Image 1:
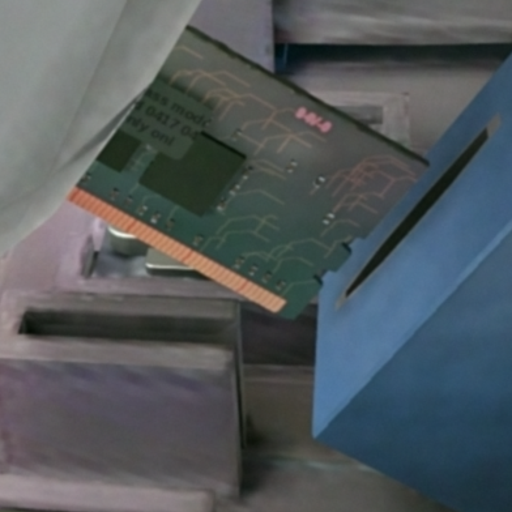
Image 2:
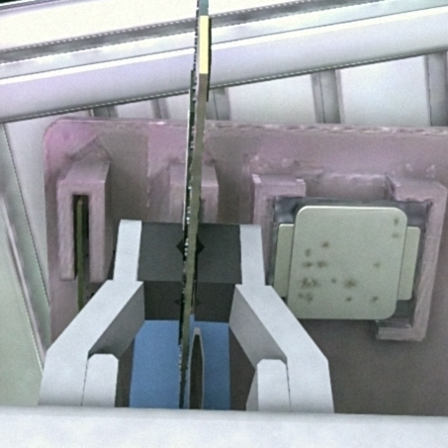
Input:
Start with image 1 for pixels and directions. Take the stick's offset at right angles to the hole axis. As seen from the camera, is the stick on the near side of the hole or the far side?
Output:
near
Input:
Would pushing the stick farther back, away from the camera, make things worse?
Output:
No
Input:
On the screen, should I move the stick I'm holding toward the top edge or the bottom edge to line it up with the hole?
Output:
top
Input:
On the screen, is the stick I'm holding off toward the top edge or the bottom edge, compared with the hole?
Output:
bottom
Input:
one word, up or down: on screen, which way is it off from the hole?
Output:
down
